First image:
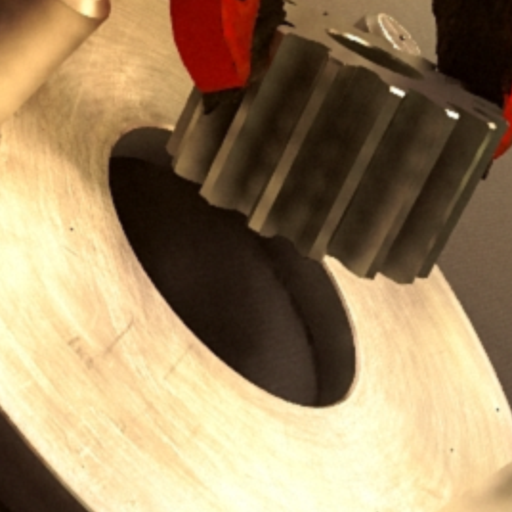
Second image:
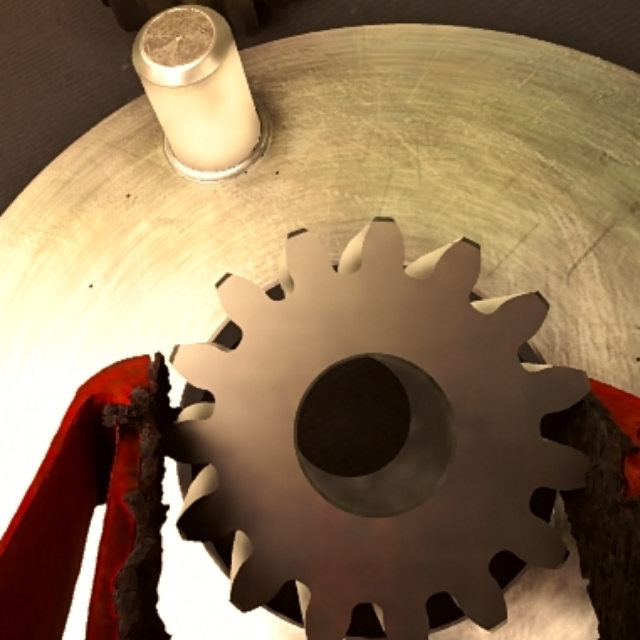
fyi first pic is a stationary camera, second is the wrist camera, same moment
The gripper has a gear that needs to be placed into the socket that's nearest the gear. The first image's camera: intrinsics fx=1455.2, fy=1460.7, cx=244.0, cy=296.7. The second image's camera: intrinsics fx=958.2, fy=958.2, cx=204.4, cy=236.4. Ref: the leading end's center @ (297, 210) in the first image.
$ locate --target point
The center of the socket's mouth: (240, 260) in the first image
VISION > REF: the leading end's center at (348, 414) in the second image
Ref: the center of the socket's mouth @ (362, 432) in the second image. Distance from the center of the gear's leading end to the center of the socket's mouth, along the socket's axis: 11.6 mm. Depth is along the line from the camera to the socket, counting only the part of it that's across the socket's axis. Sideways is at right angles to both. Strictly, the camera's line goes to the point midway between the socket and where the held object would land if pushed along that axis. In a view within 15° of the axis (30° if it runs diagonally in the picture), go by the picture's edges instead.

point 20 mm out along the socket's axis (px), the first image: (337, 178)
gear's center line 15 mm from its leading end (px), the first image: (342, 119)
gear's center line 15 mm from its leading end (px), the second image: (362, 425)
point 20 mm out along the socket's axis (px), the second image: (348, 383)
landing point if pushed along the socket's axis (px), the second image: (356, 439)
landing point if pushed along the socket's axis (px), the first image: (242, 256)
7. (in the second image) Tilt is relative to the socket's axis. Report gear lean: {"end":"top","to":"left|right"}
{"end":"top","to":"right"}
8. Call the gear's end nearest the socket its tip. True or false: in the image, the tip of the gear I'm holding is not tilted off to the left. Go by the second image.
False
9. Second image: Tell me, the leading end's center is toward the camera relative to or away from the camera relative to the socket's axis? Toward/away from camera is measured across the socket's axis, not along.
toward
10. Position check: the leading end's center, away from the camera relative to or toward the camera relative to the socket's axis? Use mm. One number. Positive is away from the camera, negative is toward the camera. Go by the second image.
-1
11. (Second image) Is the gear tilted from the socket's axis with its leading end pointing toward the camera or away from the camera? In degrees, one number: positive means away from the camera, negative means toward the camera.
23
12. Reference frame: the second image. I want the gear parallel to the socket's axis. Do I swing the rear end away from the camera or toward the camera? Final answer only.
away
